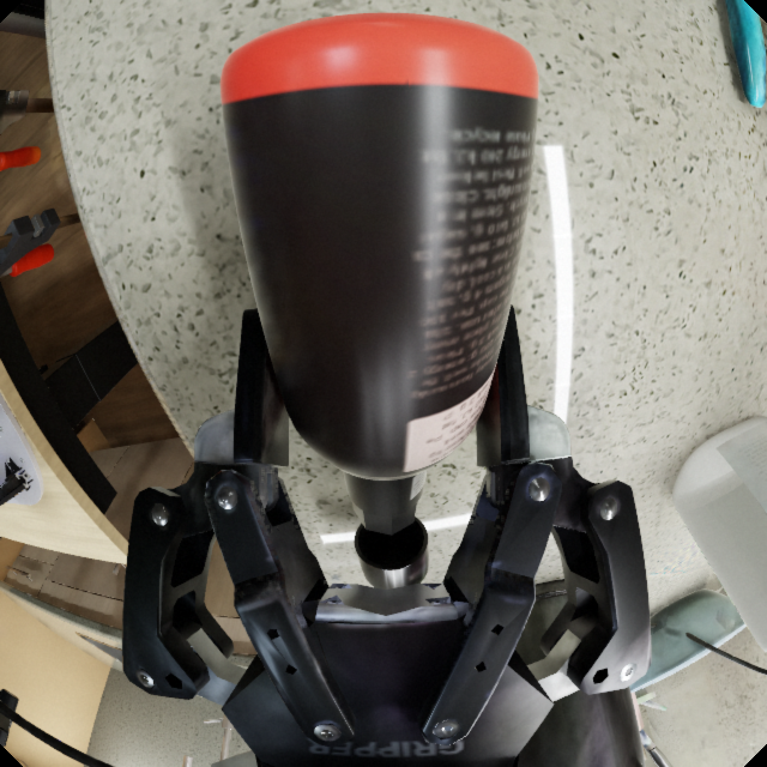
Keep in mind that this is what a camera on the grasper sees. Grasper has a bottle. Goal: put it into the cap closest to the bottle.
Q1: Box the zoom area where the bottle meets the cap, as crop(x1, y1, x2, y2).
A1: crop(150, 320, 530, 700)
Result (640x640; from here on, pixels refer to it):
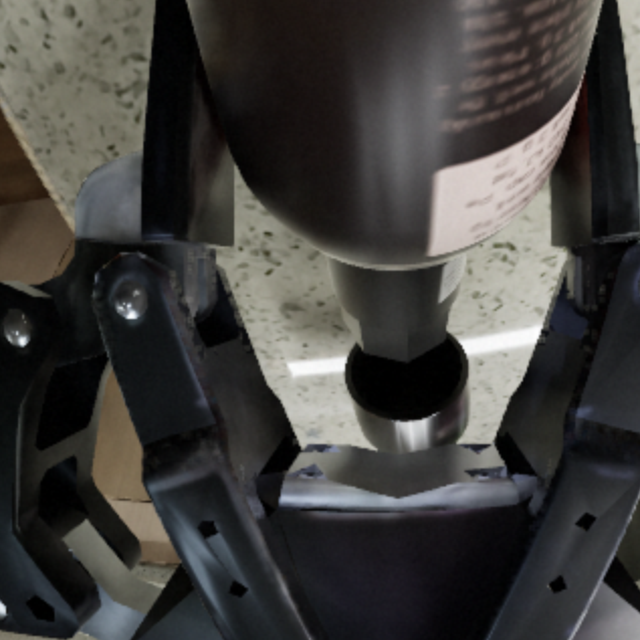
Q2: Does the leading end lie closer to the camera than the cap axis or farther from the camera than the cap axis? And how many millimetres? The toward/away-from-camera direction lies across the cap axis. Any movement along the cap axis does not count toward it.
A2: farther, 6.6 mm
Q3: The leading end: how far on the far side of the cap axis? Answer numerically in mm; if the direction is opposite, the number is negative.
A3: 6.6
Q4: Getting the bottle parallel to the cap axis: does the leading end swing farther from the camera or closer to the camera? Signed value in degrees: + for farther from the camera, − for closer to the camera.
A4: -17
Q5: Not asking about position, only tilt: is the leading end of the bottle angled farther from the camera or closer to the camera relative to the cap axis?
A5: farther
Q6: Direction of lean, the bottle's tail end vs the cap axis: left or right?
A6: right
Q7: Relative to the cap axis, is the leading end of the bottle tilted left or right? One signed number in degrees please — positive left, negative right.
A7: 3
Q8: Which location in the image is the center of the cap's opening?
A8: (406, 367)
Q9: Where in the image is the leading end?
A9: (398, 311)
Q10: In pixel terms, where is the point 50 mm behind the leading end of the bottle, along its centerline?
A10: (395, 200)
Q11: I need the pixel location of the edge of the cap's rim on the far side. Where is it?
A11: (400, 326)
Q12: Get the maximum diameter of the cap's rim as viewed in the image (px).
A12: 111 px
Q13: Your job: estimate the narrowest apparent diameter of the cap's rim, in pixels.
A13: 88 px
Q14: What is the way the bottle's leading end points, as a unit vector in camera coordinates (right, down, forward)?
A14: [0.02, 0.69, 0.73]
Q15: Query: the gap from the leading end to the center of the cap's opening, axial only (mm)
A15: 16.0 mm
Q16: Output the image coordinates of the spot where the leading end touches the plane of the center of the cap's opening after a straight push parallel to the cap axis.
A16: (403, 348)
